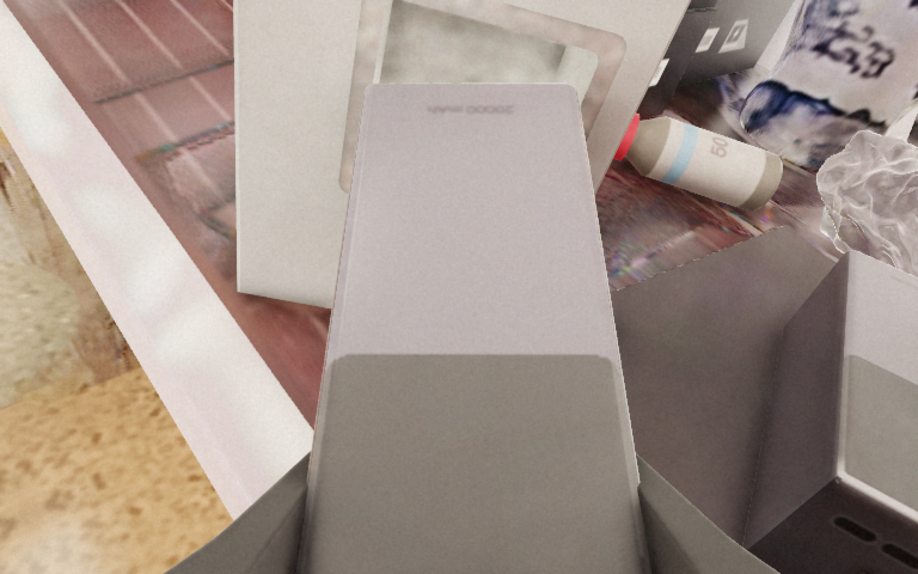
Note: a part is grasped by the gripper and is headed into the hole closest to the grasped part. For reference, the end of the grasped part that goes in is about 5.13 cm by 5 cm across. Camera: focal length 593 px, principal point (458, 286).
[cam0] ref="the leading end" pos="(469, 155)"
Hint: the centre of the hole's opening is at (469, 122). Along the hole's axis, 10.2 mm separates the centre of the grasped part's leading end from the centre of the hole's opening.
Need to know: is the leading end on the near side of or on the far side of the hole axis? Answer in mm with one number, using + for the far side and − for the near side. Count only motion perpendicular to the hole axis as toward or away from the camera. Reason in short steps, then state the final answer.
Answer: Leading end at (469, 155), hole at (469, 122)
Gap along the axis ≈ 10.2 mm
Pushed straight in, it lands at (469, 136)
Its miss has a component of 13.2 px to the far side
Scale that way ≈ 3.21 px/mm
Offset = 13.2 / 3.21 = 4.1 mm
Answer: 4.1
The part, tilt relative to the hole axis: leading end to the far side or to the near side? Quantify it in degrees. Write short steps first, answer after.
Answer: Leading end at (469, 155)
50 mm back along its center line: (470, 312)
If it were straight, that would be at (468, 280)
The difference has a component of 35.7 px to the far side
At about 3.25 px/mm, that's 35.7 / 3.25 = 11.0 mm
Its rear end leans asin(11.0 / 50) = 13° that way, so its leading end points to the near side
Answer: 13 deg to the near side
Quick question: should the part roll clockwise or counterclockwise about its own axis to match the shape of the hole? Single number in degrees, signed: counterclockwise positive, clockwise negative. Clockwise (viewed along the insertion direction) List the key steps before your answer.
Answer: Across its leading end, its midline runs from (377, 155) to (562, 154)
Matched to the hole, that would run from (377, 137) to (556, 171)
So it's rolled about 14° counterclockwise
Answer: -14
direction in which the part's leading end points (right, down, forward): [0.01, -0.83, 0.55]
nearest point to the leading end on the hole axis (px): (469, 141)
